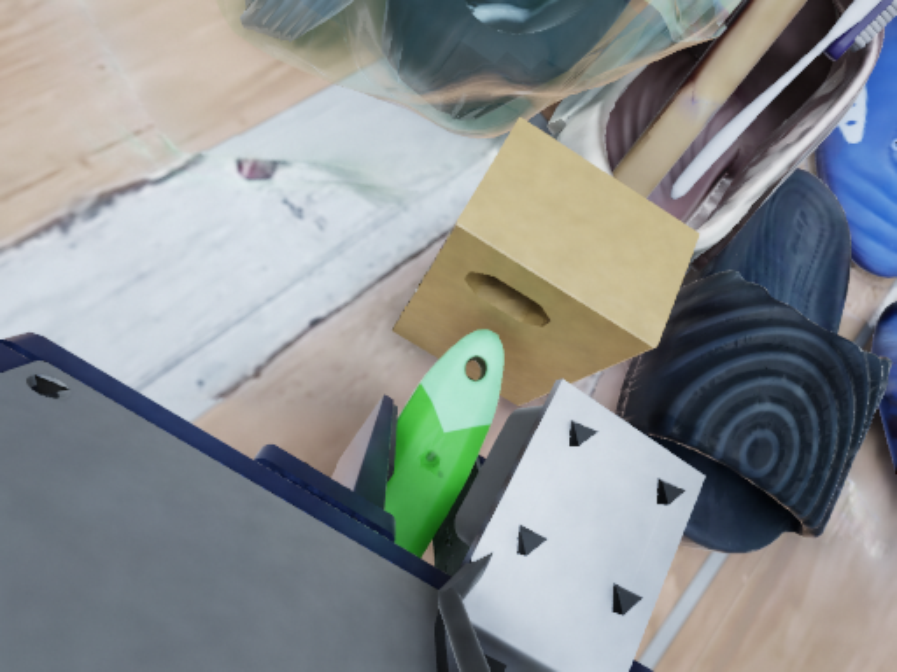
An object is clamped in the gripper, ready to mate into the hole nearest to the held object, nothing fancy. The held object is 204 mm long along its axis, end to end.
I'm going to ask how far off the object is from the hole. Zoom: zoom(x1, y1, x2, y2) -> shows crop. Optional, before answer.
zoom(260, 150, 630, 520)
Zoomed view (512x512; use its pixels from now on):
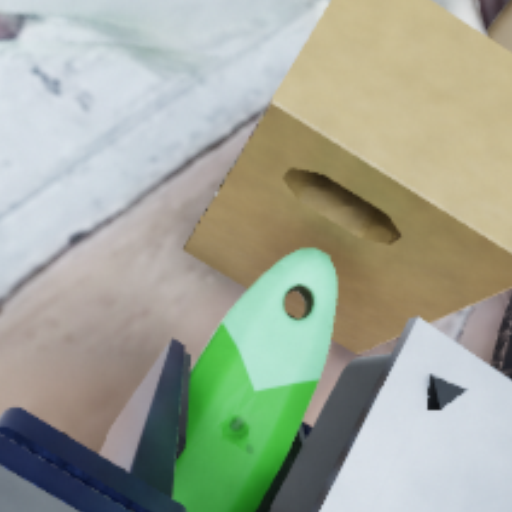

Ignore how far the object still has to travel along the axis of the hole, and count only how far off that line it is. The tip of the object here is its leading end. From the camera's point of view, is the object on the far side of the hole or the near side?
The far side

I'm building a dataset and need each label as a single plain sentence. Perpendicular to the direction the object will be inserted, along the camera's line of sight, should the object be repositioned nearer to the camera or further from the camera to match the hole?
It should be repositioned nearer to the camera.

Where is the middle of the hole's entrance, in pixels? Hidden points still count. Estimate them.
(341, 207)

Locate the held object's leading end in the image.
(320, 253)

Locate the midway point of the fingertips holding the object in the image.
(213, 429)

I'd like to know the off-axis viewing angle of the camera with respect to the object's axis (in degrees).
66 degrees

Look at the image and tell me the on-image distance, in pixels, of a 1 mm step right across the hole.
4.4

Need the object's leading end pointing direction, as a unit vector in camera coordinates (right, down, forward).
[0.45, -0.82, 0.37]

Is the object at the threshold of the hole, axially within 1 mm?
No

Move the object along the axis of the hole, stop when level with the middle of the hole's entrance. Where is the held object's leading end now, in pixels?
(328, 237)
